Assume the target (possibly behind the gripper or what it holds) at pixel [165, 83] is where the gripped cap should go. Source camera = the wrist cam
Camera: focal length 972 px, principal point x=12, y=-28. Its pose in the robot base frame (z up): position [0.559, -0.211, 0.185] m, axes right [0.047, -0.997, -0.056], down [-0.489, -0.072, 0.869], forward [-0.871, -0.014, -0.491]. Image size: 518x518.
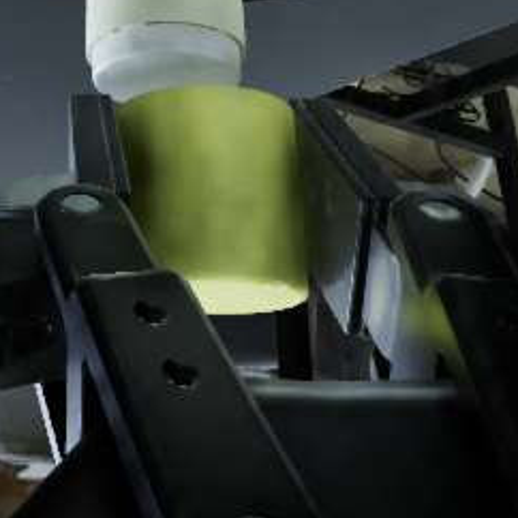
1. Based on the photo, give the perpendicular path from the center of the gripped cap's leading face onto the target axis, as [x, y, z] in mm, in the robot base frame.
[3.7, 6.7, 0.0]
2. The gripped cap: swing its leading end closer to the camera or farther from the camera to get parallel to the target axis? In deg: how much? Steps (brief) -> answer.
Leading end at x=201, y=117
20 mm back along its center line: x=207, y=235
If it were straight, that would be at x=206, y=235
The difference has a component of 0.7 px farther from the camera
At about 1.63 px/mm, that's 0.7 / 1.63 = 0.4 mm
Its back end leans asin(0.4 / 20) = 1° that way, so its leading end points closer to the camera
Final answer: 1 degree farther
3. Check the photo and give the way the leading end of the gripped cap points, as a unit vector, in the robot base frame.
[0.02, 0.01, -1.00]
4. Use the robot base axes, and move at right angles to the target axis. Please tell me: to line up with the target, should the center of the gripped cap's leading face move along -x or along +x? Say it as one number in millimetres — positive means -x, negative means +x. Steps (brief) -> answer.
Move right ≈ -5.8 mm, along [0.21, -0.98, 0.00]
Move farther from the camera ≈ -5.1 mm, along [-0.98, -0.21, 0.00]
x: -5.8 × 0.21 + -5.1 × -0.98 = 3.8 mm
Final answer: -3.8
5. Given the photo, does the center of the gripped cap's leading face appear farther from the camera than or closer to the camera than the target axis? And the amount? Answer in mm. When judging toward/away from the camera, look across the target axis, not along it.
5.1 mm farther
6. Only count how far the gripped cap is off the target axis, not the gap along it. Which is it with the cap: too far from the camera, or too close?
Too far from the camera, 5.1 mm.
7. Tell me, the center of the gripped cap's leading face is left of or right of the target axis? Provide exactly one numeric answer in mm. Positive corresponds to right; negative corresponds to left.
5.8
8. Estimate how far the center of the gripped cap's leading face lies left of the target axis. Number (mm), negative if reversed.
-5.8
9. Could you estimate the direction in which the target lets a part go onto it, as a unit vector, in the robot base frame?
[0.00, 0.00, -1.00]
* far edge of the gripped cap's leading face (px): x=201, y=145
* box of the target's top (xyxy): [93, 53, 241, 110]
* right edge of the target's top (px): x=241, y=82
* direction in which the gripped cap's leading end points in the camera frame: [0.05, -0.88, 0.47]
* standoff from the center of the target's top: 4.2 mm
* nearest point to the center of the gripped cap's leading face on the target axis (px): x=166, y=106
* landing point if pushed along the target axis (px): x=200, y=94
